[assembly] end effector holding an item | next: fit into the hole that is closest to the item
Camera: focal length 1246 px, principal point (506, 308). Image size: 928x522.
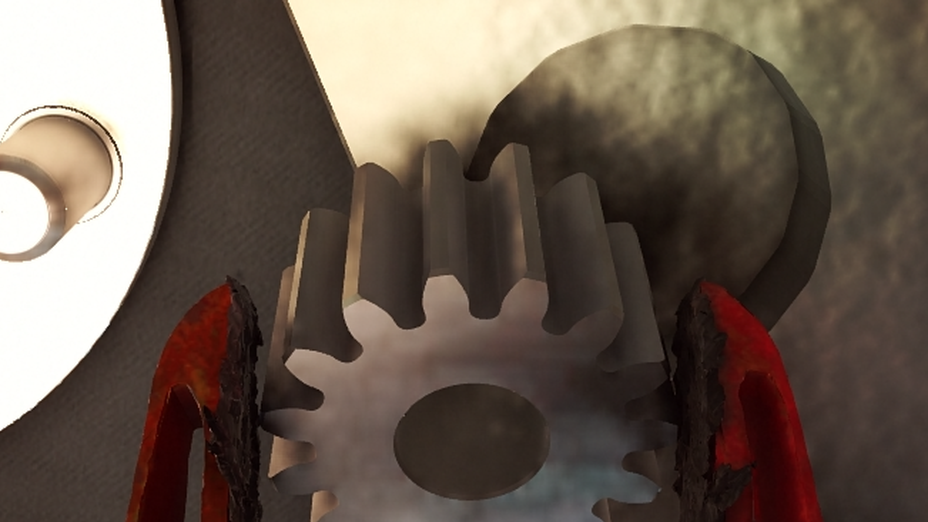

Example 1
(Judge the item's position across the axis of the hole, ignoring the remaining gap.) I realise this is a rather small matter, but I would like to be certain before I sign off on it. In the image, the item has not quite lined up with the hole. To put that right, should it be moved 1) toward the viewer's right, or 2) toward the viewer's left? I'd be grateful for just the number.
1
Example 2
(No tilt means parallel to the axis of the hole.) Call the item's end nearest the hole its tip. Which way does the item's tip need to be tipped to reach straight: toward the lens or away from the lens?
Away from the lens, by 15°.
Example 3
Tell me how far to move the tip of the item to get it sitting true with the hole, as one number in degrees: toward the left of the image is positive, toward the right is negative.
5°
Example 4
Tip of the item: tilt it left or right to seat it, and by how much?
Left by 5°
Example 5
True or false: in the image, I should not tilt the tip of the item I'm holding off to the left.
False
